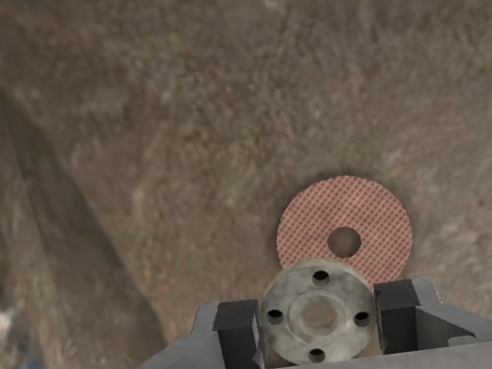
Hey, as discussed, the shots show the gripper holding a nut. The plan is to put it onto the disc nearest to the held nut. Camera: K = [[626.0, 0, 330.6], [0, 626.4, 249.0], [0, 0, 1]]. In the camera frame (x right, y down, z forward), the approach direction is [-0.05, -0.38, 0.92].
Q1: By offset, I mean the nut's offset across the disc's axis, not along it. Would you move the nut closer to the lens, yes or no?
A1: No

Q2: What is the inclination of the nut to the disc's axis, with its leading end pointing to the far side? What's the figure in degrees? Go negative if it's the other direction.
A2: 0

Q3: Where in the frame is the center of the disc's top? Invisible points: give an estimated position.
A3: [344, 242]

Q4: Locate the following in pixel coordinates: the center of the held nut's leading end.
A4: [318, 309]

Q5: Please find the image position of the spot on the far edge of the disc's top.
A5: [351, 303]

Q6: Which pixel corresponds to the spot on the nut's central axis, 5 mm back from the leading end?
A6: [318, 318]

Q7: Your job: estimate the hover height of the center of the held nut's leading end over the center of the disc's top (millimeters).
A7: 124.1 mm

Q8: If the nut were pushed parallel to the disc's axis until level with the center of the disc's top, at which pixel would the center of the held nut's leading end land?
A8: [310, 178]
